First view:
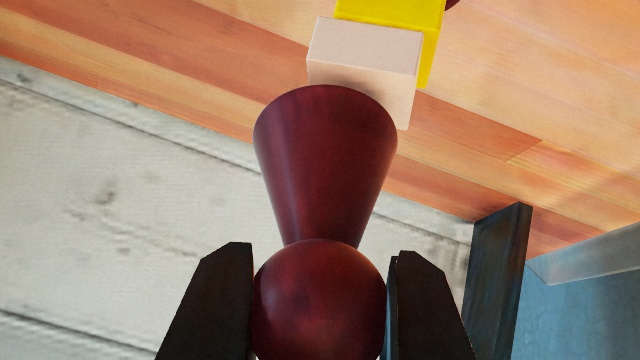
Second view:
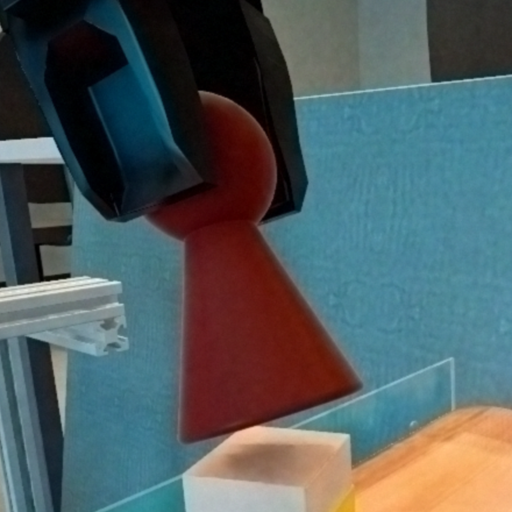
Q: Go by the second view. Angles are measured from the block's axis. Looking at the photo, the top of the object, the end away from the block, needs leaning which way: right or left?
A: right
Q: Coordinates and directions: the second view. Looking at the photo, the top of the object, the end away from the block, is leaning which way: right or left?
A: left
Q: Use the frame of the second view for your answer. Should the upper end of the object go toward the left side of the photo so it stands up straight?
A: No
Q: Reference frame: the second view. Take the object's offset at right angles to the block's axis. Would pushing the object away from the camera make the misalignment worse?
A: No
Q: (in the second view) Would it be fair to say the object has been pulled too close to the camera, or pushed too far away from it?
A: pulled
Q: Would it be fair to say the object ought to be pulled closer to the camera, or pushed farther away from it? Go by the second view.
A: pushed
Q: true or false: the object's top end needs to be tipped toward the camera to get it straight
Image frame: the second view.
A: true
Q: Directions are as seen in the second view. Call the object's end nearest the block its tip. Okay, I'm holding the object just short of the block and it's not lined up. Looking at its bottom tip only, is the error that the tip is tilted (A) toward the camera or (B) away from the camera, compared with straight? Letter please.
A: A
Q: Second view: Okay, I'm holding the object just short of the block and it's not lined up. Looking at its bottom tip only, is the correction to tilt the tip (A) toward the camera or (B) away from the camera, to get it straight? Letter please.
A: B
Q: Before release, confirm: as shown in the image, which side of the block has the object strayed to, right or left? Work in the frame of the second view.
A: Right
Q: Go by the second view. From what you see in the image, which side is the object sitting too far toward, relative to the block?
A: The right
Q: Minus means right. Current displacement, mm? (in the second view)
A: -1.4 mm
